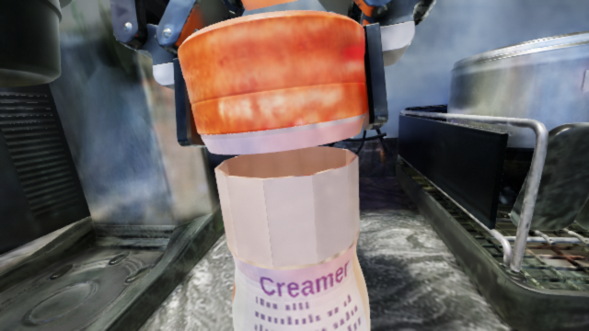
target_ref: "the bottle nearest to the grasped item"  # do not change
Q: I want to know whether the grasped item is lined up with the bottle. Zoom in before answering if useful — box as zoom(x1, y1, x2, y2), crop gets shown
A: zoom(130, 0, 450, 320)
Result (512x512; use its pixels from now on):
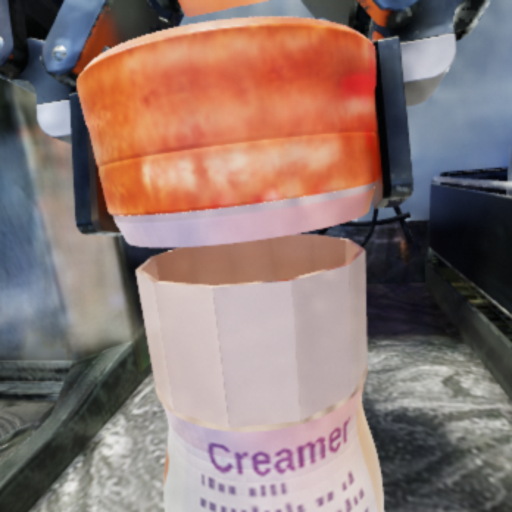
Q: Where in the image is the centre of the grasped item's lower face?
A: (248, 220)
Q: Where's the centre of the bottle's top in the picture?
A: (251, 253)
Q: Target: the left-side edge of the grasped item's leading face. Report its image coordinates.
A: (129, 236)
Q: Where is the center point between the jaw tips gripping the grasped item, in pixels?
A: (246, 247)
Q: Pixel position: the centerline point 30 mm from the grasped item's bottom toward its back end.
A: (233, 107)
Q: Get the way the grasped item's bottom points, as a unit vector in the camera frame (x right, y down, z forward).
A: [0.12, 0.96, 0.24]
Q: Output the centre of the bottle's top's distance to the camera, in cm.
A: 11.1 cm
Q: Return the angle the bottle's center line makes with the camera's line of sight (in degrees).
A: 78°
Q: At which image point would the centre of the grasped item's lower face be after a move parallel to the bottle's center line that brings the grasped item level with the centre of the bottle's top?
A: (251, 255)
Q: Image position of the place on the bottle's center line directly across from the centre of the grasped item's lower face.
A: (247, 219)
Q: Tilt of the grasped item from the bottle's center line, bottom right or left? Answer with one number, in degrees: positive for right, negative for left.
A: 2
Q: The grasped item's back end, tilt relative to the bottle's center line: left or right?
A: Left
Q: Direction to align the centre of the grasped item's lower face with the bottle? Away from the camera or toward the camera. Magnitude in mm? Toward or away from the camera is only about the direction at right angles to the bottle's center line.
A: Away, 3 mm
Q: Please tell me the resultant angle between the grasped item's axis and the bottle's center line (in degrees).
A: 2°
